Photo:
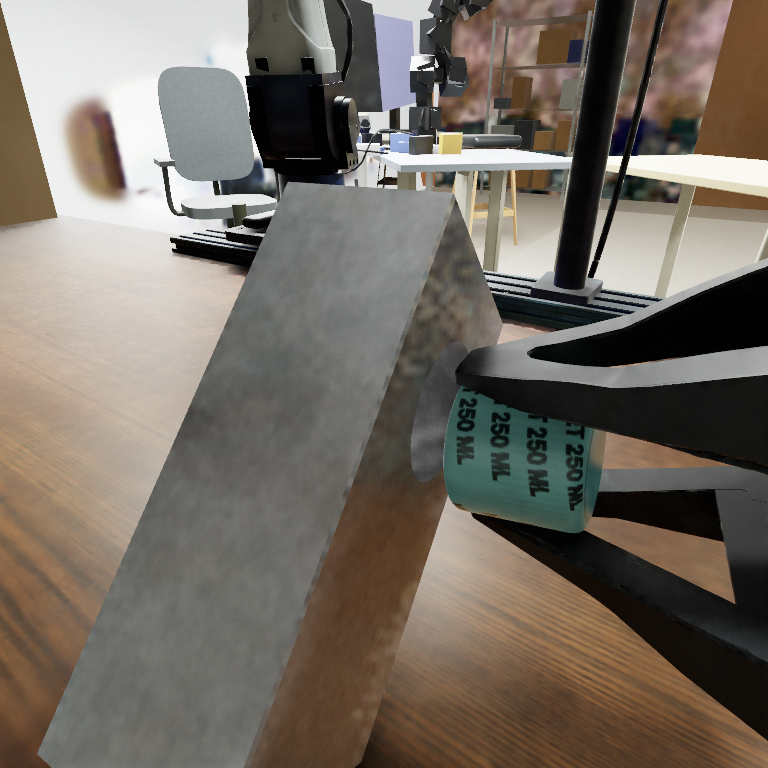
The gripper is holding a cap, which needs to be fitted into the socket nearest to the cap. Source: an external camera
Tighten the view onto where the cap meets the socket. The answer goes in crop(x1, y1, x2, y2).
crop(370, 290, 670, 590)
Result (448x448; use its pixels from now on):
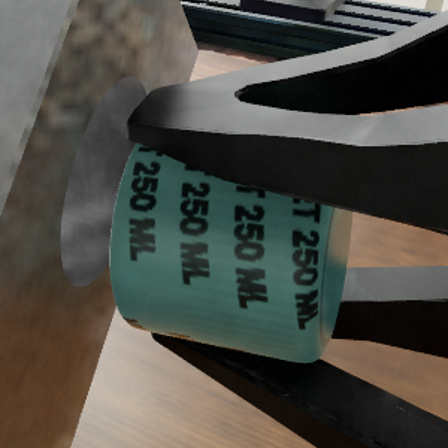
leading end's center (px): (147, 220)
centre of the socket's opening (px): (109, 182)
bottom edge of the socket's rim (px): (80, 287)
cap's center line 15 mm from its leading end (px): (242, 236)
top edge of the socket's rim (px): (138, 79)
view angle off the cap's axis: 70°
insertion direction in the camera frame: [-0.87, -0.23, 0.44]
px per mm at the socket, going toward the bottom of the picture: 6.3
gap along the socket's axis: 6.4 mm
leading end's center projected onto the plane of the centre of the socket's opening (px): (110, 209)

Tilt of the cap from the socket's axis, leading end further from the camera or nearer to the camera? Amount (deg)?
5° further

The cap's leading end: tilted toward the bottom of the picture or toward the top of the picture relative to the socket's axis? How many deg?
6° down

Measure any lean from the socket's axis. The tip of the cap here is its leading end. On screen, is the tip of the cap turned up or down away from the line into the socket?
down

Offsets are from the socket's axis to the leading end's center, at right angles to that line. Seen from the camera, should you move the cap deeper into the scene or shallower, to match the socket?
Shallower
